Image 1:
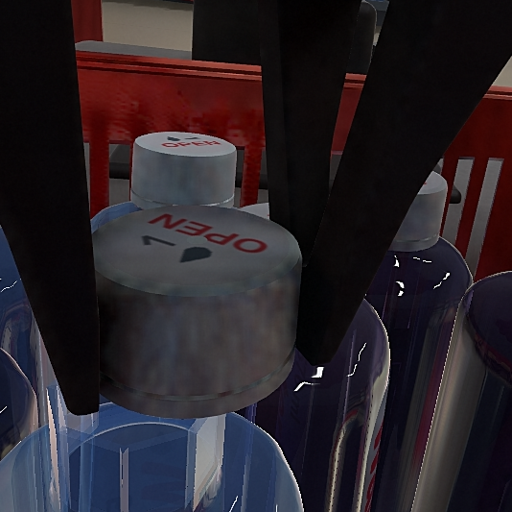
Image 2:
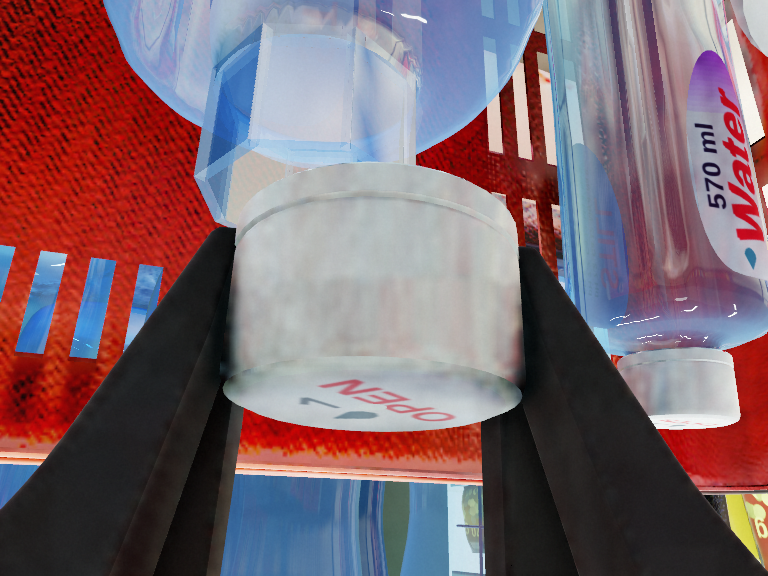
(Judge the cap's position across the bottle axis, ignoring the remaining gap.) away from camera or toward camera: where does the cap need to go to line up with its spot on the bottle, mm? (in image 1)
toward camera, 2.2 mm
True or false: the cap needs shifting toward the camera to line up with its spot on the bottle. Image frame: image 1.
True
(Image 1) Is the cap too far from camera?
Yes
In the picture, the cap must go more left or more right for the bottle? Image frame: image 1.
More left
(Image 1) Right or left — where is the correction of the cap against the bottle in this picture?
Left
